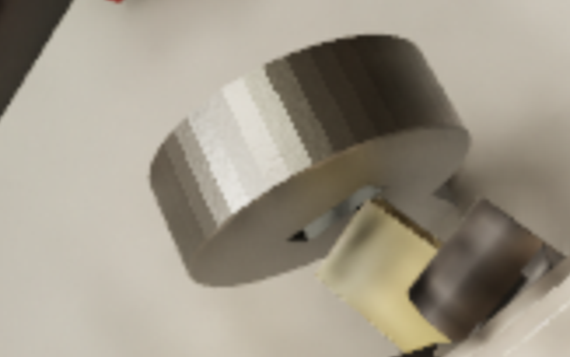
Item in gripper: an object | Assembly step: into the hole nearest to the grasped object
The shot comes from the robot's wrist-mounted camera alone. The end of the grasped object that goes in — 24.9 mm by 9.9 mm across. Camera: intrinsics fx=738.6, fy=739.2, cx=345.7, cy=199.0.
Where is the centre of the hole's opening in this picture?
(335, 214)
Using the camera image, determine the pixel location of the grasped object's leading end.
(347, 235)
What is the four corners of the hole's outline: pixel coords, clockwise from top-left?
(285, 241), (365, 186), (385, 188), (308, 240)
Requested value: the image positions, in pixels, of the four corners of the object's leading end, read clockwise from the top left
(366, 197), (380, 195), (329, 270), (314, 276)
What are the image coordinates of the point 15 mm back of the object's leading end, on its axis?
(393, 272)
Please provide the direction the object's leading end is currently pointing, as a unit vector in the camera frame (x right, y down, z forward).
[-0.76, -0.59, 0.28]
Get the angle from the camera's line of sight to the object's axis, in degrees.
75.3°
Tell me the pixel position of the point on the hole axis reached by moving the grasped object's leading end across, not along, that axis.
(344, 232)
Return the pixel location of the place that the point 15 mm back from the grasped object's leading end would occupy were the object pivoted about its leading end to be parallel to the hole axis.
(374, 288)
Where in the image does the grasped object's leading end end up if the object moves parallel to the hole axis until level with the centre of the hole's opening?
(338, 218)
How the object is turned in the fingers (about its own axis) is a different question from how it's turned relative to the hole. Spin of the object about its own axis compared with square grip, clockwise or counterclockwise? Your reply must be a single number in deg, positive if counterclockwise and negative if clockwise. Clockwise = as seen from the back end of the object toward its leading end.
-0.3
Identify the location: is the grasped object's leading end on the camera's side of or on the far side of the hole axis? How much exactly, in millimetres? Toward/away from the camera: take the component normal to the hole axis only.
Can't tell exactly from this view: somewhere between 2.0 mm to the far side and 15.0 mm to the far side. I'd look again from closer, or from another side.
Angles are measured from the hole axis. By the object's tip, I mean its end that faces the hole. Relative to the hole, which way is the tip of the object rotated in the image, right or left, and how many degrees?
Left, 23.5 degrees
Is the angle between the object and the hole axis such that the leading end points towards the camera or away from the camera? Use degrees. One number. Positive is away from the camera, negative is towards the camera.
2.3
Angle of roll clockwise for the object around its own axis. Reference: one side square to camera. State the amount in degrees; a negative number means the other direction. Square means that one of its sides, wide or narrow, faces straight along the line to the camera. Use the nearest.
-18.0
